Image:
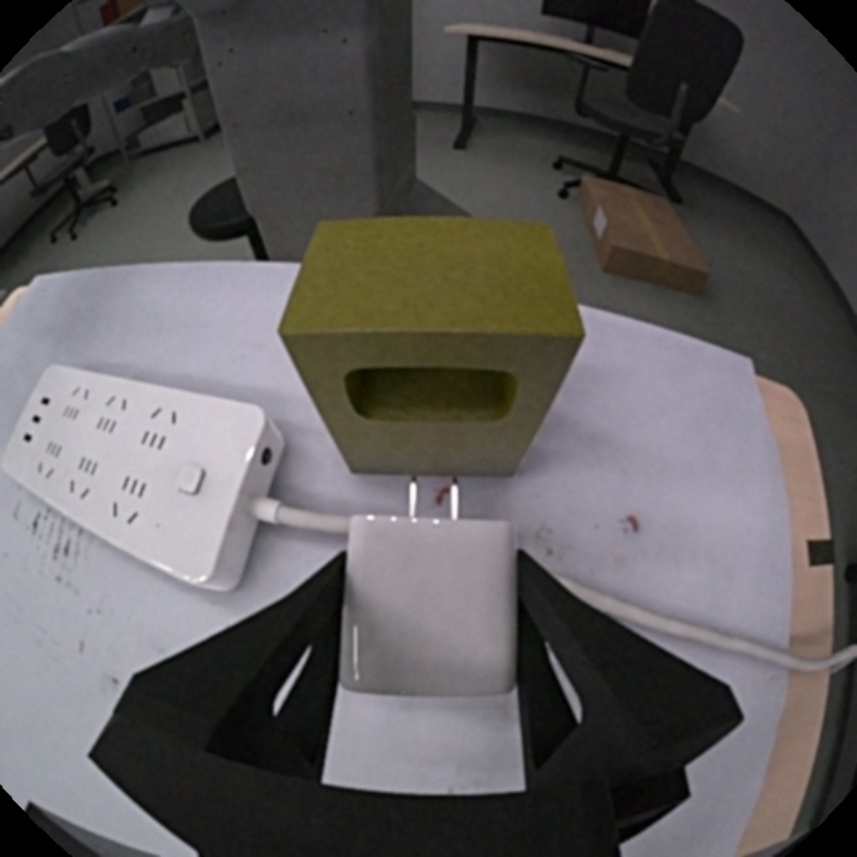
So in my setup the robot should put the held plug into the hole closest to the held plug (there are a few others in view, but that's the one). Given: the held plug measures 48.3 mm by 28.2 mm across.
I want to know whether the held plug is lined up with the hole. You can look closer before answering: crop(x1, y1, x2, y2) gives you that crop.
crop(210, 260, 740, 790)
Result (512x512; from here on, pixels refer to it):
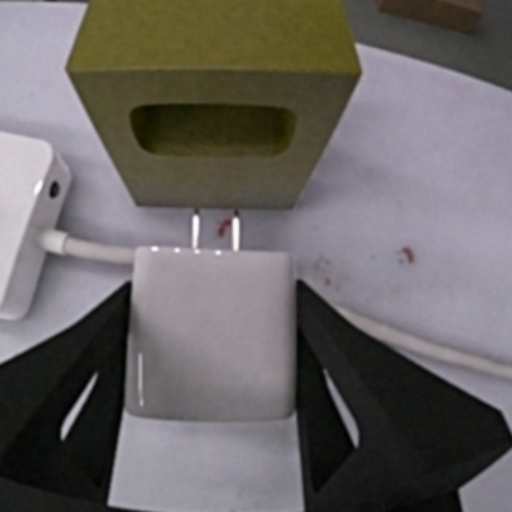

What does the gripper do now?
Turn the held plug 4 deg counterclockwise, as seen from its tail end. Move the held plug 1.7 mm left and 14.2 mm towards the camera. Then push it straight in.

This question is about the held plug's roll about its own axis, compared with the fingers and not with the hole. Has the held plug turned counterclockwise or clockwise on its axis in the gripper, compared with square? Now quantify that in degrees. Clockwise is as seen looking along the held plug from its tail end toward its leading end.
clockwise, 4 deg
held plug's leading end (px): (216, 210)
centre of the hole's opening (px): (212, 133)
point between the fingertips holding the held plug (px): (213, 296)
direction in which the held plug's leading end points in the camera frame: [0.03, -0.90, 0.44]
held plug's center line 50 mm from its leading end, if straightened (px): (211, 367)
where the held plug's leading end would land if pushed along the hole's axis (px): (217, 154)
